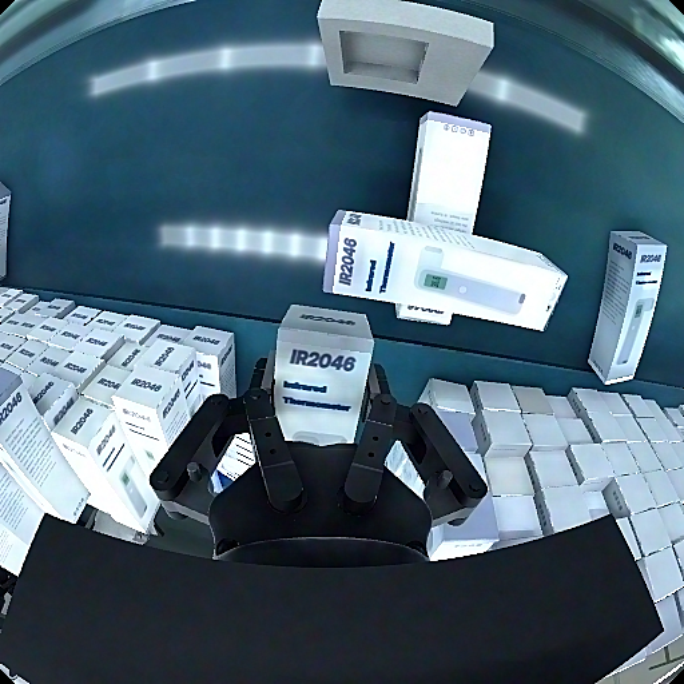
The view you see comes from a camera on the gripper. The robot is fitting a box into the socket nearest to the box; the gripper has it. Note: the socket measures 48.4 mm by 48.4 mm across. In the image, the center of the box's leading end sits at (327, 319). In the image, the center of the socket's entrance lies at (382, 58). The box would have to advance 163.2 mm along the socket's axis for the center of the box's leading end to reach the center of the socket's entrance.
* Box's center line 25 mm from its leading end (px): (321, 361)
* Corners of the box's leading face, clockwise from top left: (291, 303), (366, 314), (374, 340), (278, 327)
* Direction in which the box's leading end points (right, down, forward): [0.15, -0.93, -0.34]
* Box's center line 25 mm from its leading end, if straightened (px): (321, 362)
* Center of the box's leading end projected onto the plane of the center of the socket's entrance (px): (372, 56)

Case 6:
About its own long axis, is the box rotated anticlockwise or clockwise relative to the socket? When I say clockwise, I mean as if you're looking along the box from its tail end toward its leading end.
Clockwise

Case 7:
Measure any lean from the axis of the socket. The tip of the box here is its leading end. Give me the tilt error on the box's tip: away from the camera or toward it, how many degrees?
Toward the camera, 6°

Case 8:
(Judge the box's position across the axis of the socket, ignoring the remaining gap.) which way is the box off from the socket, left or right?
left

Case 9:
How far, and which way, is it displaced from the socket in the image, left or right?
5.7 mm left

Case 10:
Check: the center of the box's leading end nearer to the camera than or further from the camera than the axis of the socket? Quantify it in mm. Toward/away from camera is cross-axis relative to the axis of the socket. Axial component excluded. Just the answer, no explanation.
0.4 mm nearer
